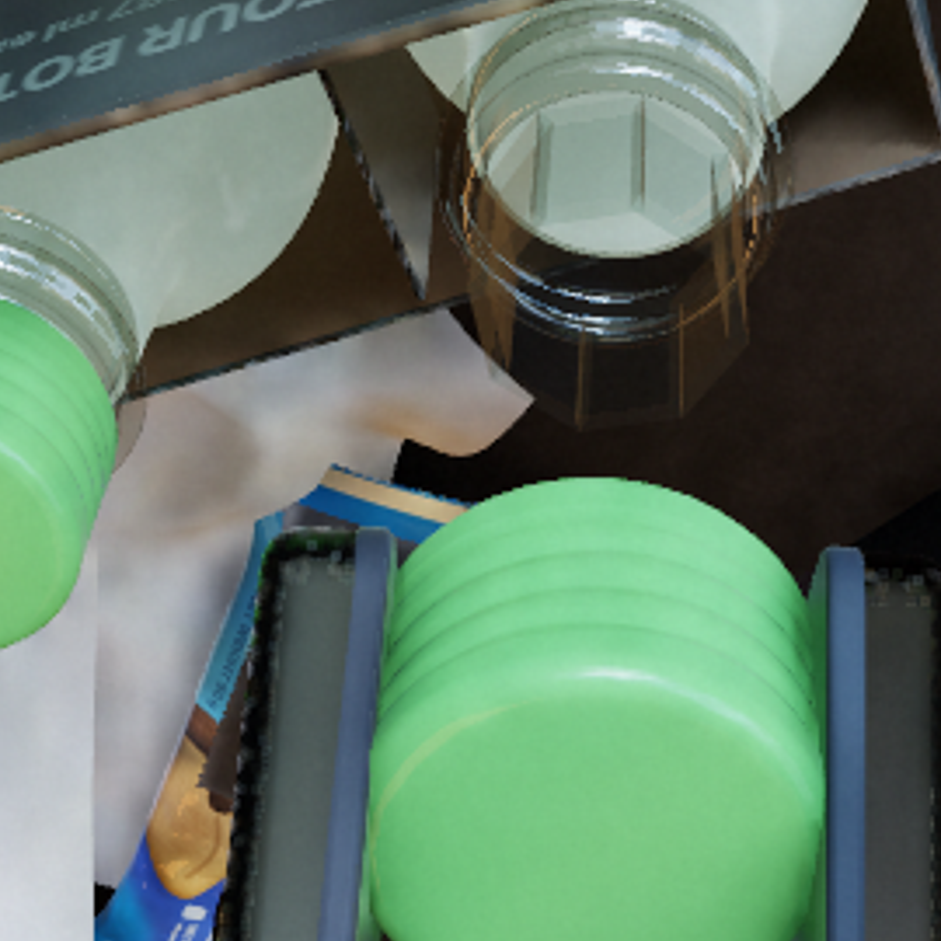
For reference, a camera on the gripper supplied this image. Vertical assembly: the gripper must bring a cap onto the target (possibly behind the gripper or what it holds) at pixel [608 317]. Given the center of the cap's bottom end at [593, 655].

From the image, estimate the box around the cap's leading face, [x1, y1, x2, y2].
[370, 467, 816, 822]
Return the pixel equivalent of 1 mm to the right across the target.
14.0
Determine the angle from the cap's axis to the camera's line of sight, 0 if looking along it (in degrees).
37.5
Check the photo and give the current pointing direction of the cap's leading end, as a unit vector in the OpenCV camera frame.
[0.01, -0.62, 0.78]
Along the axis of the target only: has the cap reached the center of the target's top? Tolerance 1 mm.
No
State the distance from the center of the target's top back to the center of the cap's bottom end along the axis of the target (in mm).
42.2
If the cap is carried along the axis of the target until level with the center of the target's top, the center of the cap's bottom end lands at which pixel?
[612, 262]
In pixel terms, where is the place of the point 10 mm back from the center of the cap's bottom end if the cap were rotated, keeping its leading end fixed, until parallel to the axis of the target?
[588, 776]
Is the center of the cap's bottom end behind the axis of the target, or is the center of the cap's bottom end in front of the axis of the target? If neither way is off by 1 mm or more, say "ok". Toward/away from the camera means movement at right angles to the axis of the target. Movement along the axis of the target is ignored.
In front
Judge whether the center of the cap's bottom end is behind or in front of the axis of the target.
In front
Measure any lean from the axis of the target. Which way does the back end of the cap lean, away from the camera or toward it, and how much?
Toward the camera, 3.5 degrees.
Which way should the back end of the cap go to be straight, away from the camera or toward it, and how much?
Away from the camera, 3.5 degrees.
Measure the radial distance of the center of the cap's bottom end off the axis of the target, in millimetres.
4.5
